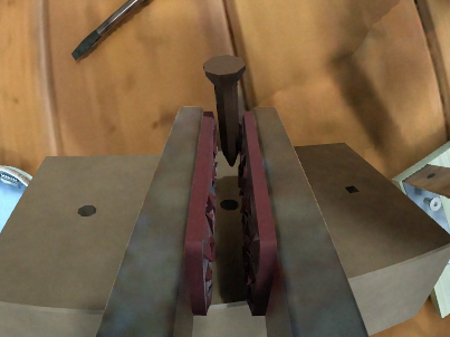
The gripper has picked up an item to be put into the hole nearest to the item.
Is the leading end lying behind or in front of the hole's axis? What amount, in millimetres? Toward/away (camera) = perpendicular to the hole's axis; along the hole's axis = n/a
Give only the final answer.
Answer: 0 mm
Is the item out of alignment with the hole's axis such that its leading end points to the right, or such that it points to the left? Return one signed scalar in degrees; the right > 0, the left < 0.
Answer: 5
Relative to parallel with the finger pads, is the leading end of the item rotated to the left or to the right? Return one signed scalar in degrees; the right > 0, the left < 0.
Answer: 4
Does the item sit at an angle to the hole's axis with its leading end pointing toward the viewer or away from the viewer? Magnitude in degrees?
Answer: 17 deg away
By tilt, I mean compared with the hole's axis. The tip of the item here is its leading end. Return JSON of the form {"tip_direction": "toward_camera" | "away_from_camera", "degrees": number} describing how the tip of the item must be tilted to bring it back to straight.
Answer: {"tip_direction": "toward_camera", "degrees": 17}
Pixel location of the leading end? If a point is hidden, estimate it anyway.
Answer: [231, 165]
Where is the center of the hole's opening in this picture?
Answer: [229, 204]
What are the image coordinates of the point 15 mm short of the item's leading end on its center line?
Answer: [228, 116]
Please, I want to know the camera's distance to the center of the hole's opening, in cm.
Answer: 8.5 cm
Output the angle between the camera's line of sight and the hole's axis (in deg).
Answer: 54
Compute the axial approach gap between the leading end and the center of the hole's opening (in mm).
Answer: 12
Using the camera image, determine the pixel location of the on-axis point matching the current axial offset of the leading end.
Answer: [231, 165]
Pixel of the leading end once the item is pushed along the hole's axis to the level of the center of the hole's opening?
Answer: [229, 204]
